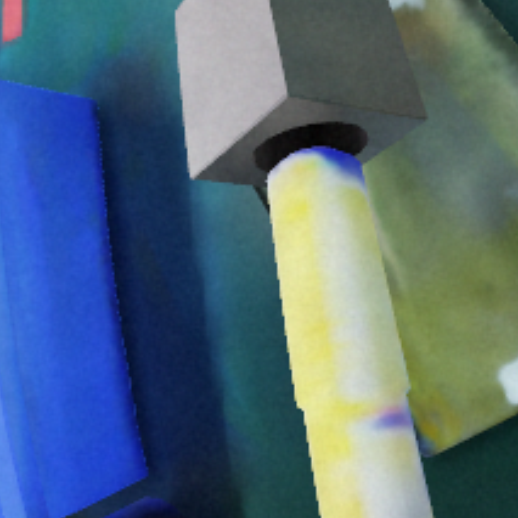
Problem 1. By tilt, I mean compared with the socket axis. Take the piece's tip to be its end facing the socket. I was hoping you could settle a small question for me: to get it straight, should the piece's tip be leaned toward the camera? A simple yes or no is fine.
Yes

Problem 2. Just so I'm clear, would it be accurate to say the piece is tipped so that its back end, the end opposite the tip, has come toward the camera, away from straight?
Yes

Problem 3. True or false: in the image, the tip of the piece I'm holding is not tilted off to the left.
True

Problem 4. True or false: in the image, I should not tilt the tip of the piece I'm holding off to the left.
False
